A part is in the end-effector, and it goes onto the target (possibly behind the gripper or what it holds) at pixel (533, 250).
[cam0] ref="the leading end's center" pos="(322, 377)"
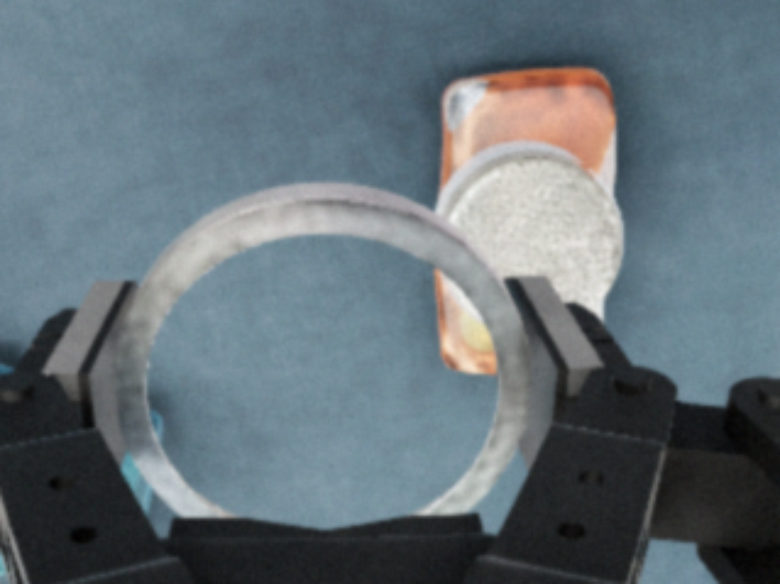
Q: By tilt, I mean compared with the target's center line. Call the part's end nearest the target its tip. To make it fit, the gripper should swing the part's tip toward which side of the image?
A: Right
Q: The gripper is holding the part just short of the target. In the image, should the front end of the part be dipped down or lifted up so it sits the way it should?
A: down
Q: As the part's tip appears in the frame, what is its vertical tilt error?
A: Tip tilted up
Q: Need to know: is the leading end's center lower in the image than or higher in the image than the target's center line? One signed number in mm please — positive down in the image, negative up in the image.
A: -16
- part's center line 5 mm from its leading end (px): (322, 392)
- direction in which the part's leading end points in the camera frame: [0.02, -0.29, 0.96]
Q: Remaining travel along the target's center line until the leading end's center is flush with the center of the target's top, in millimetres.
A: Unclear at this size: about 132 to 161 mm. A closer look would help.
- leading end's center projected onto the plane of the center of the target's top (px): (360, 195)
